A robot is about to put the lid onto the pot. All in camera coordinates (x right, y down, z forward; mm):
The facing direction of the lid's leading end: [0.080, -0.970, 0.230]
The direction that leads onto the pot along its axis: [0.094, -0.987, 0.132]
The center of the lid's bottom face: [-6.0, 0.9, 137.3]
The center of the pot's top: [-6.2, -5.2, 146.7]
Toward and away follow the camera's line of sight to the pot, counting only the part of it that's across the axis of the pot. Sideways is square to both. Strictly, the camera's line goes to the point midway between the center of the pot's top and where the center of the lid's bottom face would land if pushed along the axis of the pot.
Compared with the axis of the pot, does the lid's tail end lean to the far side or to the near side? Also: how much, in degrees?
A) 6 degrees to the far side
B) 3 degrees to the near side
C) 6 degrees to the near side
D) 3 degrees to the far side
C
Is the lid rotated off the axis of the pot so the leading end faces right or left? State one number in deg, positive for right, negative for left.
0
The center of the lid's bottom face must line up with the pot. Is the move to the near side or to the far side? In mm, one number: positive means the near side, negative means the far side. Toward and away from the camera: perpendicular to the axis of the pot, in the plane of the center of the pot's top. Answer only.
-8.6
